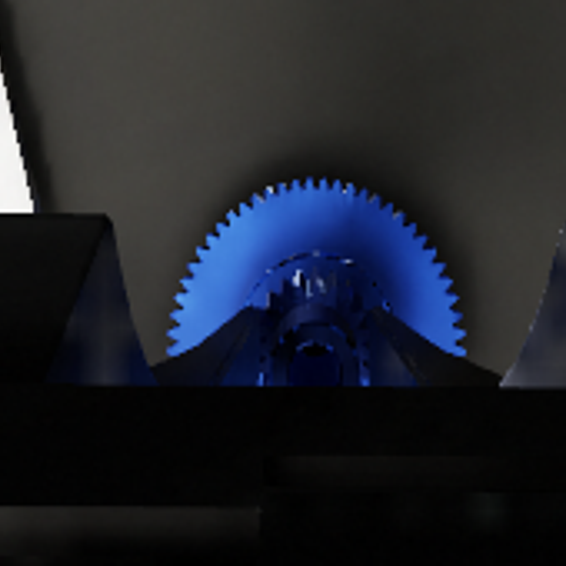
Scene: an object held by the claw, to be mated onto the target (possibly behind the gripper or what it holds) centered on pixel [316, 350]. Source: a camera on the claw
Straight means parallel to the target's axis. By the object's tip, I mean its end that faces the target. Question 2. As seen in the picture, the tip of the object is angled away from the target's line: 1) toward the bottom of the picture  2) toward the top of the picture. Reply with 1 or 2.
2
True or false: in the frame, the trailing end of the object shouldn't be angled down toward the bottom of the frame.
True
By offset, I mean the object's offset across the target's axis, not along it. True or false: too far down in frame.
False
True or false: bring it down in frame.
True
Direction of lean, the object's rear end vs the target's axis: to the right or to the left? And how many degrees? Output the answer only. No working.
Right, 1°
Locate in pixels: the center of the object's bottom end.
(313, 331)
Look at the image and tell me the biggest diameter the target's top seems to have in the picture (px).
203 px
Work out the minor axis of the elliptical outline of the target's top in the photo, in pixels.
168 px
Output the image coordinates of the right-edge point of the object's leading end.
(370, 331)
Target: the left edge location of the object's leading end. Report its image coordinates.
(256, 332)
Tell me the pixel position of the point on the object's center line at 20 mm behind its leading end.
(314, 373)
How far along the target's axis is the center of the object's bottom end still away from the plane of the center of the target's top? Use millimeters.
Hard to tell when looking along the axis: about 0 to 19 mm. A look from the side would settle it.
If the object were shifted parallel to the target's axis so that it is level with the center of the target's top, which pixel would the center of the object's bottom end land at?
(313, 329)
